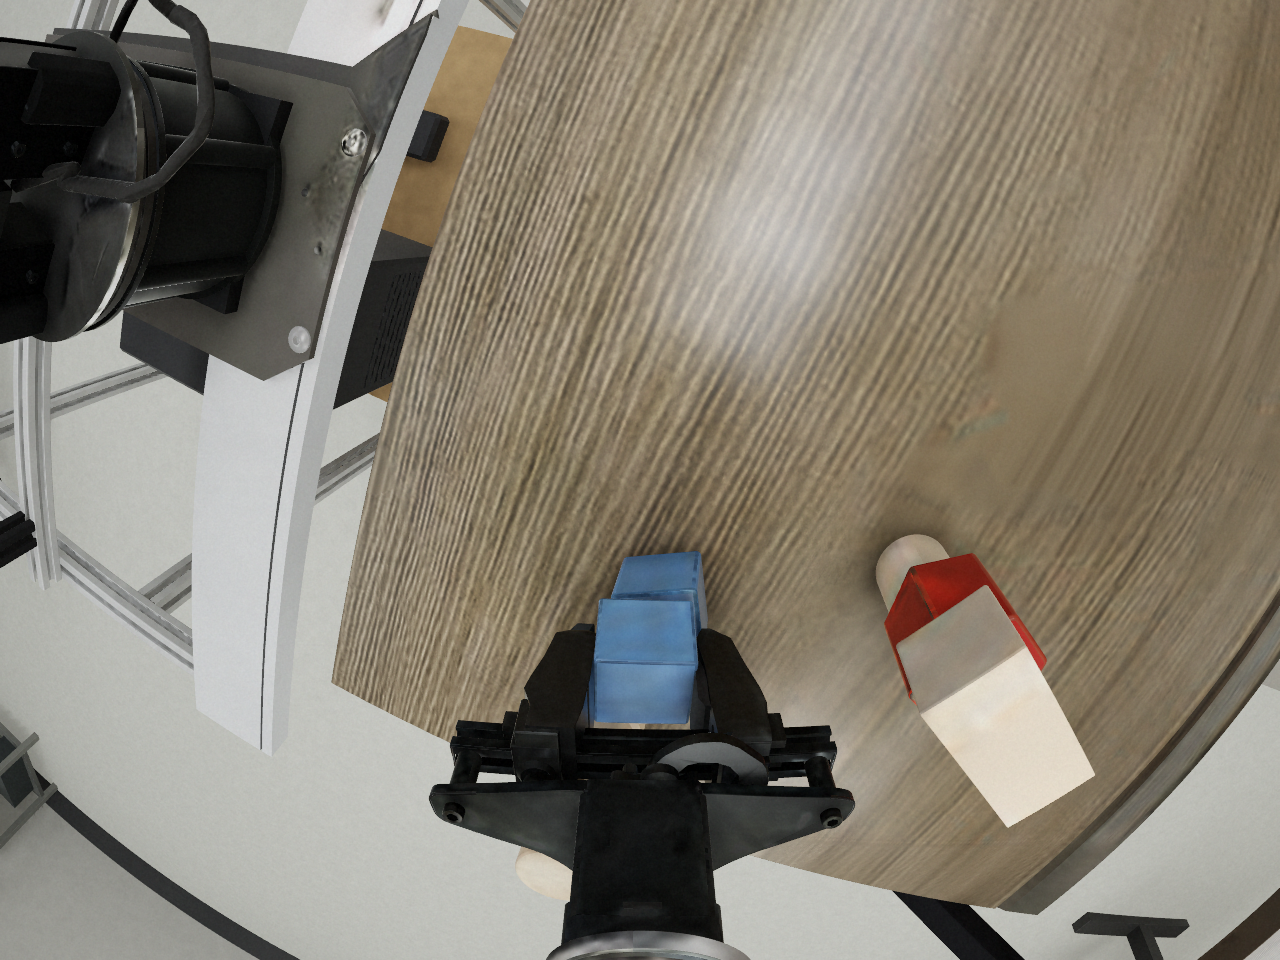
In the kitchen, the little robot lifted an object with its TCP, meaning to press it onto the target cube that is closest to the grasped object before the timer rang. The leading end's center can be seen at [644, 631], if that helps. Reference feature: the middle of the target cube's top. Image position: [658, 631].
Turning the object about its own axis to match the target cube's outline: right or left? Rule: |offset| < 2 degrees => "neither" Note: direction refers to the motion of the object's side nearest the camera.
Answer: left

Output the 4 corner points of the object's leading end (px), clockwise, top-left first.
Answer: [599, 596], [693, 599], [685, 663], [598, 660]

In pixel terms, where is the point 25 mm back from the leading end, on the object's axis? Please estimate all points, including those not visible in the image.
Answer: [643, 690]

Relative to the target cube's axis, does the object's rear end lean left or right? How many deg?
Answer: right, 9 degrees

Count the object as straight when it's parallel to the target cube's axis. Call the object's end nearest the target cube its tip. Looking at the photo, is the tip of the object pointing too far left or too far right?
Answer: It's pointing too far left.

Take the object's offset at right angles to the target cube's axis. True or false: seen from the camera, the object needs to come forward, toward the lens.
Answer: False

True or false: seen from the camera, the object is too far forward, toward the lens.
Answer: True

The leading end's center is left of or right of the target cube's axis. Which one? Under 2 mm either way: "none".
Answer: left

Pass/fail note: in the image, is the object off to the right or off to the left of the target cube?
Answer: Off to the left

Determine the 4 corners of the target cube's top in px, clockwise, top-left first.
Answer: [609, 595], [696, 589], [706, 665], [623, 669]

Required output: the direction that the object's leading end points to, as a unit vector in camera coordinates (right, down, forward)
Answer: [0.01, -0.53, 0.85]

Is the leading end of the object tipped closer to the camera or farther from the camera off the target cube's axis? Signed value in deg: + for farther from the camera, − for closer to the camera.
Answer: -10

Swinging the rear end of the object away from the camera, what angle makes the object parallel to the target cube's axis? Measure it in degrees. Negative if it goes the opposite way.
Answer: -10

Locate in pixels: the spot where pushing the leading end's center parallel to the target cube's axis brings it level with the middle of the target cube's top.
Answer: [646, 620]

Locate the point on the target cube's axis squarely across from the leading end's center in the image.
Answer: [656, 643]

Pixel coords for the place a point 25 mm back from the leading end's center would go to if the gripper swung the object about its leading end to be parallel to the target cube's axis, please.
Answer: [633, 678]
